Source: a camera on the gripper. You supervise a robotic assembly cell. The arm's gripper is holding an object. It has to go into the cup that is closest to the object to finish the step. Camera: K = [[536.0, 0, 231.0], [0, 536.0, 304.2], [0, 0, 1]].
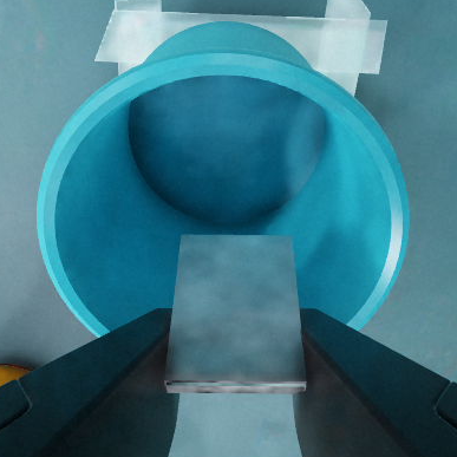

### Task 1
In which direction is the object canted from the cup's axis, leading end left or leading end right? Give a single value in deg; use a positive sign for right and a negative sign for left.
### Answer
+0.5
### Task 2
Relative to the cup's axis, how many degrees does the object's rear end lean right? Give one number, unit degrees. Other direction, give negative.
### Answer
-0.5
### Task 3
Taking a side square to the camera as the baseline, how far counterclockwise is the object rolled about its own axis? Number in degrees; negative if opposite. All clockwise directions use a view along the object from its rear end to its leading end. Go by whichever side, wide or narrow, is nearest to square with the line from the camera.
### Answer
-0.1
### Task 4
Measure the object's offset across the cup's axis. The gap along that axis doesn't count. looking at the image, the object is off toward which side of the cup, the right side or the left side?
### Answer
the right side
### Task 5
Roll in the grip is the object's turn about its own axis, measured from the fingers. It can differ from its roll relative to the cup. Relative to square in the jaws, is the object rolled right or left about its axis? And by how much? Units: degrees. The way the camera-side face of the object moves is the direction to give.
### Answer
Right, 0.7 degrees
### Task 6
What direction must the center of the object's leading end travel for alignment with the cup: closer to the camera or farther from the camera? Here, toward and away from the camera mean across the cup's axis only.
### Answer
Closer
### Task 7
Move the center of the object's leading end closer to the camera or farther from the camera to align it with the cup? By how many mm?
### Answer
Closer, 5.8 mm
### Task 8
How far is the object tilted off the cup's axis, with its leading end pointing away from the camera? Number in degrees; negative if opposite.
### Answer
-10.2
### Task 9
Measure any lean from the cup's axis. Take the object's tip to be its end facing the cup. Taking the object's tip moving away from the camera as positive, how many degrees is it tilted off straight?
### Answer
-10.2°
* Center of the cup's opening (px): [223, 252]
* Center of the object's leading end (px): [235, 290]
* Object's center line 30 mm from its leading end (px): [234, 434]
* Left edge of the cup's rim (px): [53, 251]
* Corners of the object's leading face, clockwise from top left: [181, 233], [291, 234], [280, 337], [190, 336]
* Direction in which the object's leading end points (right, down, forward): [0.01, -0.73, 0.68]
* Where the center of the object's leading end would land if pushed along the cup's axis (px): [235, 278]
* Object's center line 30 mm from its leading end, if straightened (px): [237, 412]
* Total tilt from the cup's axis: 10.2 degrees
